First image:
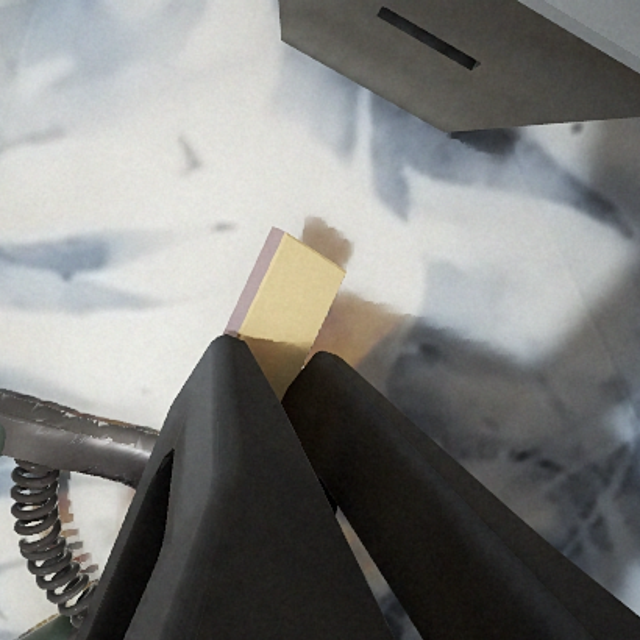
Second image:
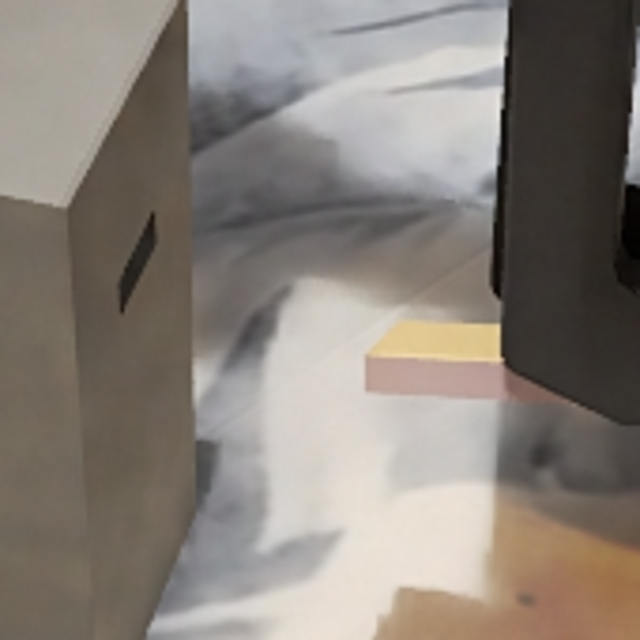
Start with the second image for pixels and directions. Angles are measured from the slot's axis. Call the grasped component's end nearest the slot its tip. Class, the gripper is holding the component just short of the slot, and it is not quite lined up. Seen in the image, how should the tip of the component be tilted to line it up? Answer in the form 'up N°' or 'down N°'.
up 8°
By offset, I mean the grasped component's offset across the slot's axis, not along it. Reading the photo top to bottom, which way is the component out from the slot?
Toward the bottom
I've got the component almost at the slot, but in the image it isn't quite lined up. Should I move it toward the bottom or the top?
top
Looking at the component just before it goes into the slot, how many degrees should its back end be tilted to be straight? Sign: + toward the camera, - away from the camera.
-4°
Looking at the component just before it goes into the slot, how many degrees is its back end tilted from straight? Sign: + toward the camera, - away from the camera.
+4°
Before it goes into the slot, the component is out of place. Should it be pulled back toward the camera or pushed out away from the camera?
Pulled back
